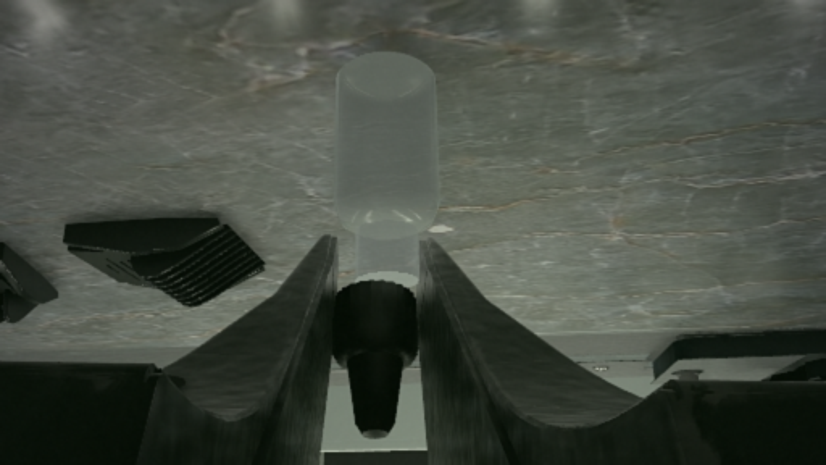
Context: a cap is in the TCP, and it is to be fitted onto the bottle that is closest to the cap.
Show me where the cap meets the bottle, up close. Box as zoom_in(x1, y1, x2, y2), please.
zoom_in(260, 235, 490, 465)
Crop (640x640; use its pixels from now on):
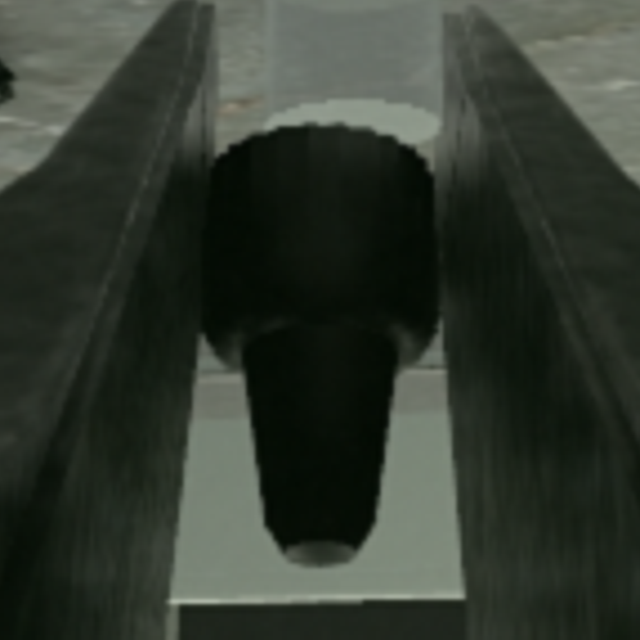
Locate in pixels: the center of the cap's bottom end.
(320,180)
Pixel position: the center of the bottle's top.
(353,127)
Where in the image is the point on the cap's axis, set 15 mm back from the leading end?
(320,391)
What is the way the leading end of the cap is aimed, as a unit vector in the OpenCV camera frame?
[-0.03, -0.83, 0.56]
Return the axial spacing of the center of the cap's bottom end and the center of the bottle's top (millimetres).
2.7
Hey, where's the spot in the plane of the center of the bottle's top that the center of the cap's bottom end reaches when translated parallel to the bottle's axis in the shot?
(320,140)
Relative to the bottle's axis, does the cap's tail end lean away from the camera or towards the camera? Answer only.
Towards
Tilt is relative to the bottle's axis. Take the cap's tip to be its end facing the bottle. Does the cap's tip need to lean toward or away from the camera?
It needs to lean toward the camera.
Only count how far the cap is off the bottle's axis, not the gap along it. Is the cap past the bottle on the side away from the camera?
Yes
